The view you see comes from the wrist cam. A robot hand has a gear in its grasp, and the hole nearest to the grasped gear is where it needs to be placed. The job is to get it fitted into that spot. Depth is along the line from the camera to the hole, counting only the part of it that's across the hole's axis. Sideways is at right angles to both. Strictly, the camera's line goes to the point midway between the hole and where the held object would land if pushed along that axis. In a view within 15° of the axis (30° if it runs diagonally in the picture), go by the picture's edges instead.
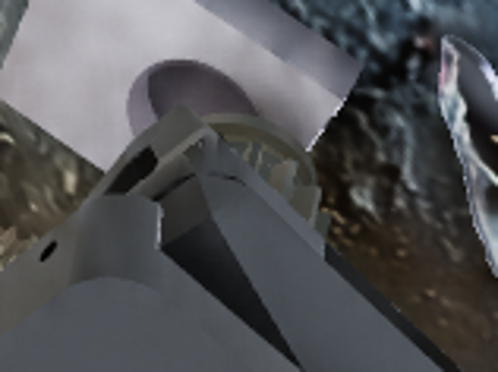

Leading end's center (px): (242, 170)
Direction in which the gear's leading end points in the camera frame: [0.17, -0.59, 0.79]
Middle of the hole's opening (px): (193, 125)
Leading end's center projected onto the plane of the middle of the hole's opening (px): (255, 149)

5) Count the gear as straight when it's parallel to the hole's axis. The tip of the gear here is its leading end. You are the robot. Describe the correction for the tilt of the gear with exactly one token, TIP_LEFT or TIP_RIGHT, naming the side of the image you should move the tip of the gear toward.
TIP_RIGHT

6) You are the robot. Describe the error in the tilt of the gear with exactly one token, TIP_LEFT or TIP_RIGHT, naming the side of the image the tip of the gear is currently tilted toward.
TIP_LEFT

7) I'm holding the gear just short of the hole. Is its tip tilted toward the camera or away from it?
Toward the camera.
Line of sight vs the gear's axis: 45.1°
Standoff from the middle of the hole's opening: 7.9 mm
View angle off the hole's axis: 39.1°
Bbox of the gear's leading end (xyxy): [170, 112, 316, 223]
